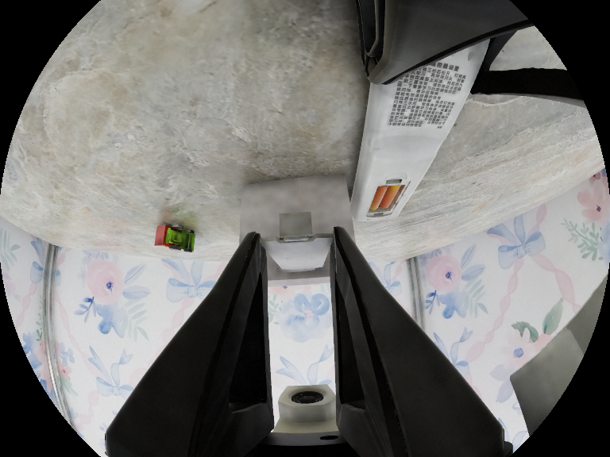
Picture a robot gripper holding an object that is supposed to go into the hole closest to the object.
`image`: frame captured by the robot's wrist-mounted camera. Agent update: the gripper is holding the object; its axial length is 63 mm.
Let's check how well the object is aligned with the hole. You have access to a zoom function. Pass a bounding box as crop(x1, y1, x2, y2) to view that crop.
crop(260, 220, 370, 330)
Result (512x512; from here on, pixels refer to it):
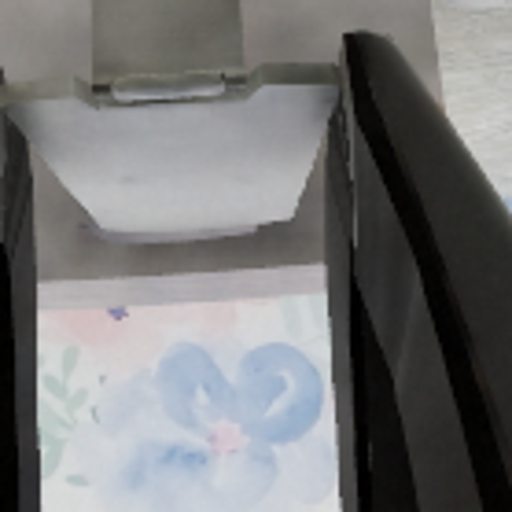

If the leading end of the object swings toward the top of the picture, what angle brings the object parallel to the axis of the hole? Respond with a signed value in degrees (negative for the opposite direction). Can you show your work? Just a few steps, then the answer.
Leading end at (196, 220)
50 mm back along its center line: (176, 120)
If it were straight, that would be at (116, 133)
The difference has a component of 12.4 px toward the top of the picture
At about 11.99 px/mm, that's 12.4 / 11.99 = 1.0 mm
Its tail end leans asin(1.0 / 50) = 1° that way, so its leading end points toward the bottom of the picture
=> 1

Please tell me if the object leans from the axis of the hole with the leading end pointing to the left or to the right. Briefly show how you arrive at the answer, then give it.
Leading end at (196, 220)
50 mm back along its center line: (176, 120)
If it were straight, that would be at (116, 133)
The difference has a component of 59.3 px to the right
At about 12.14 px/mm, that's 59.3 / 12.14 = 4.9 mm
Its tail end leans asin(4.9 / 50) = 6° that way, so its leading end points to the left
=> Left

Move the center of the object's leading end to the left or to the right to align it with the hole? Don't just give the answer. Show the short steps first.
Leading end at (196, 220), hole at (164, 227)
Gap along the axis ≈ 13.2 mm
Pushed straight in, it lands at (208, 233)
Its miss has a component of 44.1 px to the right
Scale that way ≈ 6.89 px/mm
Offset = 44.1 / 6.89 = 6.4 mm
=> Left
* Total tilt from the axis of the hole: 6 deg
